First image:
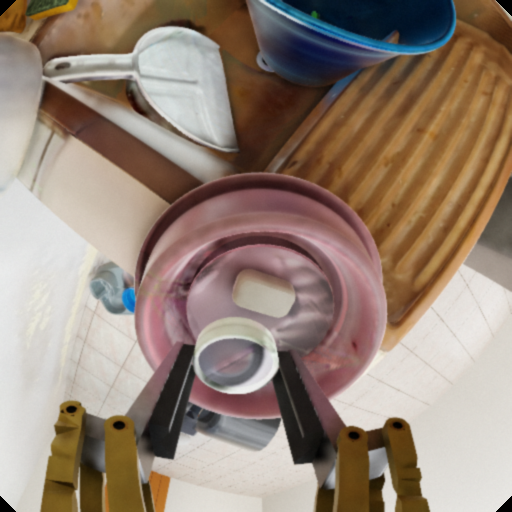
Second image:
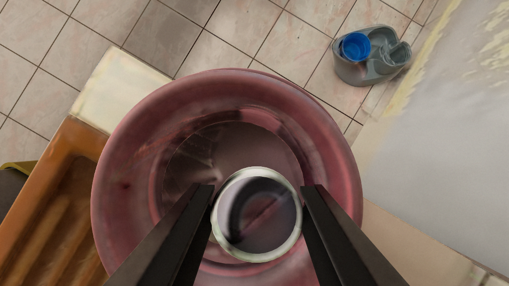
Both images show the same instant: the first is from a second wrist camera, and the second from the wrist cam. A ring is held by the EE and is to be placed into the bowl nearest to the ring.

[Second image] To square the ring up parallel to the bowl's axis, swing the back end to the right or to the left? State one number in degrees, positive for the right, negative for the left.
1
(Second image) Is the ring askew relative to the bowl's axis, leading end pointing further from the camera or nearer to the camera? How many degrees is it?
1° nearer
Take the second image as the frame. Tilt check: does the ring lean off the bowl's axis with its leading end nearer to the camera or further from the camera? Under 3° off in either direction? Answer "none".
none
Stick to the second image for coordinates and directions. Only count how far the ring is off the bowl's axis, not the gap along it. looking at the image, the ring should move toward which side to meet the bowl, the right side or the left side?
the left side
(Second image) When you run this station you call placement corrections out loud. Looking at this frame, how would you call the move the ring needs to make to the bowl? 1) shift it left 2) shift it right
1
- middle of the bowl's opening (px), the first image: [263, 351]
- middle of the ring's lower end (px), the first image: [236, 349]
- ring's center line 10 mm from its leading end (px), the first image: [235, 360]
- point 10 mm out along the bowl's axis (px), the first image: [264, 362]
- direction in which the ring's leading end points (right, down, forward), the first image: [-0.05, -0.30, 0.95]
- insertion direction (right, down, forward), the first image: [-0.02, -0.32, 0.95]
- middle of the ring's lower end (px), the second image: [256, 206]
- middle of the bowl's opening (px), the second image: [228, 203]
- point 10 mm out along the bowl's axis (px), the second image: [226, 208]
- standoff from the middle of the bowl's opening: 1.7 mm
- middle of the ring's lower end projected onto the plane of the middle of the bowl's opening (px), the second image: [256, 205]
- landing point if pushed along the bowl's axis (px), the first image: [236, 347]
